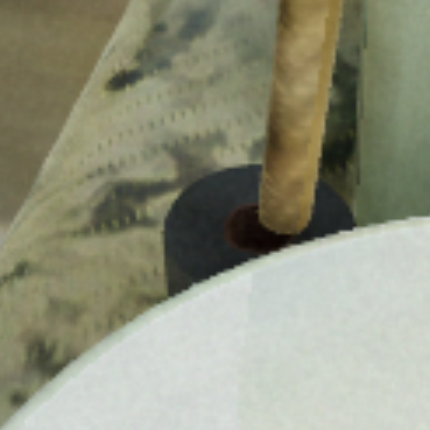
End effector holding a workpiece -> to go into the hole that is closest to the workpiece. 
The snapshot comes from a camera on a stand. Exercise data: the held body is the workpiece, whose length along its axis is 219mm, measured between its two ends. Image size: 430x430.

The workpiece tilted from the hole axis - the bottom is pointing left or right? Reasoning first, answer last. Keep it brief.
Bottom at (284,216)
20 mm back along its center line: (301,78)
If it were straight, that would be at (286,48)
The difference has a component of 14.5 px right
At about 11.46 px/mm, that's 14.5 / 11.46 = 1.3 mm
Its tail end leans asin(1.3 / 20) = 4° that way, so its bottom points left
Answer: Left
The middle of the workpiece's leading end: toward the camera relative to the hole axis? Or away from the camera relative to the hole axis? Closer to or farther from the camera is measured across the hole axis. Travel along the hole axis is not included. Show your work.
Bottom at (284,216), hole at (260,228)
Gap along the axis ≈ 10.0 mm
Pushed straight in, it lands at (283,286)
Its miss has a component of 58.2 px toward the camera
Scale that way ≈ 6.69 px/mm
Offset = 58.2 / 6.69 = 8.7 mm
Answer: Toward
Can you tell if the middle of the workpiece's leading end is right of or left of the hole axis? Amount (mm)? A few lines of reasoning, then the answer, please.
Bottom at (284,216), hole at (260,228)
Gap along the axis ≈ 10.0 mm
Pushed straight in, it lands at (283,286)
Its miss has a component of 23.2 px right
Scale that way ≈ 9.46 px/mm
Offset = 23.2 / 9.46 = 2.5 mm
Answer: Right, 2.5 mm
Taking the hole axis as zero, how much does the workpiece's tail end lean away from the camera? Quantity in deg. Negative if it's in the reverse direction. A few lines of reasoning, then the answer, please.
If it were straight, the workpiece would be seen about 47° from end-on
It's seen about 37° from end-on
Its tail end leans 47 - 37 = 10° toward the camera, so its bottom points away from the camera
Answer: -10
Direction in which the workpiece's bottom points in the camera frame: [-0.11, 0.46, 0.88]
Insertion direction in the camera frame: [-0.04, 0.62, 0.78]
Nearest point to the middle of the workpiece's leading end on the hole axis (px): (260,157)
